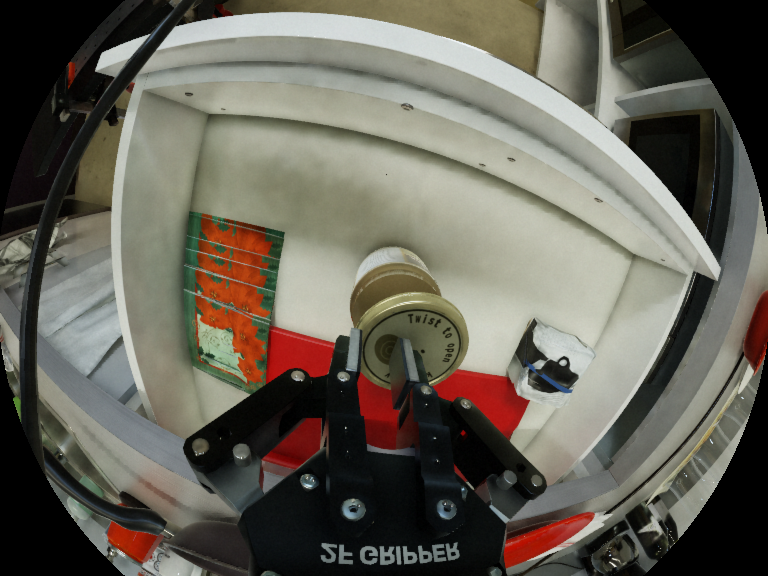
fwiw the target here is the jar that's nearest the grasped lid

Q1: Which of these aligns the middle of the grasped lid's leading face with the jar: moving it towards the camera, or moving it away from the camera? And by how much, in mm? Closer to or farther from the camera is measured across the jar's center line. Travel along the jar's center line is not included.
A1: Towards, 4.4 mm
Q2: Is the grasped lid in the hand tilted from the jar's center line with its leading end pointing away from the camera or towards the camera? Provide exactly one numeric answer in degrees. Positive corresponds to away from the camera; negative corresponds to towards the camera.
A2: -6
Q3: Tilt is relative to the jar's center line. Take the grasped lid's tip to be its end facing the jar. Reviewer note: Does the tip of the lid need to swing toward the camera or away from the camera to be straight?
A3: The tip needs to swing 6° away from the camera.
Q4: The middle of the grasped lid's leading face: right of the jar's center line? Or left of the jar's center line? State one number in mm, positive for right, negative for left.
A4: 5.2
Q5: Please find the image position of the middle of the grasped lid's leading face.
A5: (411, 343)
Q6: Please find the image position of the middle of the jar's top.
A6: (398, 318)
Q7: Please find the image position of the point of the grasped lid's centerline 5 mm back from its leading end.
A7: (412, 348)
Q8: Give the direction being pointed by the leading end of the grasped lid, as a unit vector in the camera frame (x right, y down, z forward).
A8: [-0.05, -0.43, 0.90]
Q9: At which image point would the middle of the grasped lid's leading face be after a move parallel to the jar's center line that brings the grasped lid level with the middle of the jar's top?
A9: (406, 322)
